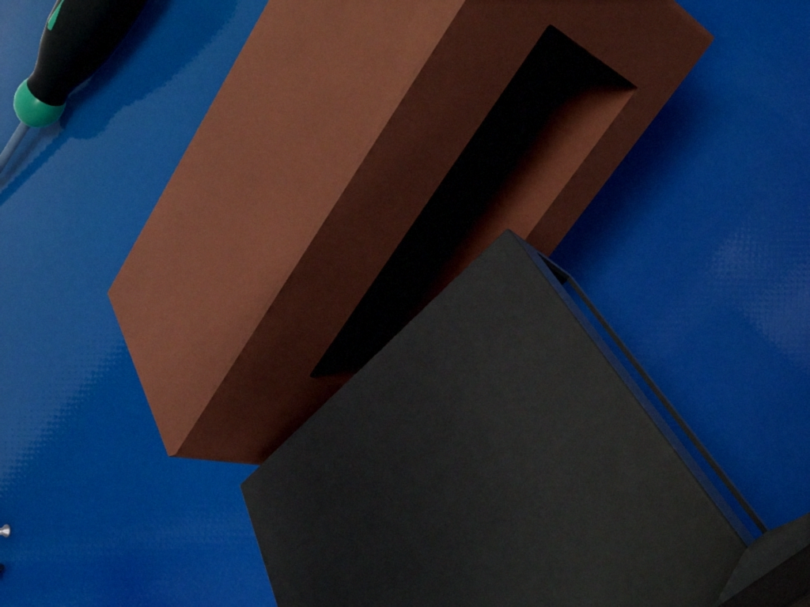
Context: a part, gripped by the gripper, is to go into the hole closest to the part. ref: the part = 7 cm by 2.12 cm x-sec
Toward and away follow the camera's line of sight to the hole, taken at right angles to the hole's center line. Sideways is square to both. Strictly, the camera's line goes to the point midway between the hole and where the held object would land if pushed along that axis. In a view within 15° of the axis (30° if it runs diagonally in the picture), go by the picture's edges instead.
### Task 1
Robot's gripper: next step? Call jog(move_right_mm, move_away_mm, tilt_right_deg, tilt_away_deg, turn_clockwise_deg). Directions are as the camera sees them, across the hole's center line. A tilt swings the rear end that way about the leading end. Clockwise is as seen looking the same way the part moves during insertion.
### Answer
jog(26.5, -8.7, 6, -1, -9)
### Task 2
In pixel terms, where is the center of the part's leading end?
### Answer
(401, 380)
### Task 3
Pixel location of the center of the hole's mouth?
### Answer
(469, 235)
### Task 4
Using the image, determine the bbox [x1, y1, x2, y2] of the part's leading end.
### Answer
[238, 226, 569, 503]
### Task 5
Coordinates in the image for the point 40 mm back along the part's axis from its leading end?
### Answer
(497, 568)
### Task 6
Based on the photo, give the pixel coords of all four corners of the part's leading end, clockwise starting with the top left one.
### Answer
(238, 484), (507, 226), (569, 273), (316, 503)
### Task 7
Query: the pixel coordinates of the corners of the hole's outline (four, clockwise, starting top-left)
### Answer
(549, 23), (637, 87), (408, 396), (308, 376)
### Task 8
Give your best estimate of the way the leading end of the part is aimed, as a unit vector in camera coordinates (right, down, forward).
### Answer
[-0.38, -0.66, 0.65]
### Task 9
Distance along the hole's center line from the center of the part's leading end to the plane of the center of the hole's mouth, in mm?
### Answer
10.1 mm
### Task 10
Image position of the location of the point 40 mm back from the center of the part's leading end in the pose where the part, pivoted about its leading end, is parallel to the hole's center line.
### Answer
(518, 552)
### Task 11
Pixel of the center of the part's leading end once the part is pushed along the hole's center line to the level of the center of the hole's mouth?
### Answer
(377, 346)
